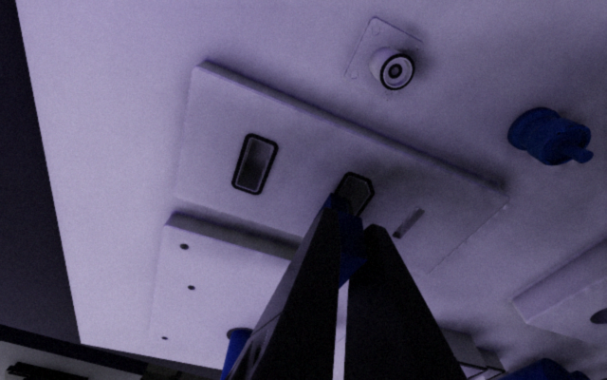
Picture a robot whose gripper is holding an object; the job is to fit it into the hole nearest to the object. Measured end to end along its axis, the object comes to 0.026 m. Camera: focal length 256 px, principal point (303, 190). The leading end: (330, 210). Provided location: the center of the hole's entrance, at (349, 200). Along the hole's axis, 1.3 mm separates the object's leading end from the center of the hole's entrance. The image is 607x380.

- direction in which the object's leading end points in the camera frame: [0.06, -0.66, 0.75]
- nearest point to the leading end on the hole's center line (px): (350, 202)
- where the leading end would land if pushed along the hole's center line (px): (330, 208)
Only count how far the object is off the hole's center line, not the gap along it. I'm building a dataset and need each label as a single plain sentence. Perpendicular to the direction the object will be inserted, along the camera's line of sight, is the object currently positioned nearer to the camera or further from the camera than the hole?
It is positioned further from the camera.
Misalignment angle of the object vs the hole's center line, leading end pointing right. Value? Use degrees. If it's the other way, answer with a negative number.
3.4
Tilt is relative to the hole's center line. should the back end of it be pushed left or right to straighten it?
right
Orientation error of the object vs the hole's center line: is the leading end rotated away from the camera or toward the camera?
toward
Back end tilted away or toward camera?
away
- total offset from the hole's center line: 7.9 mm
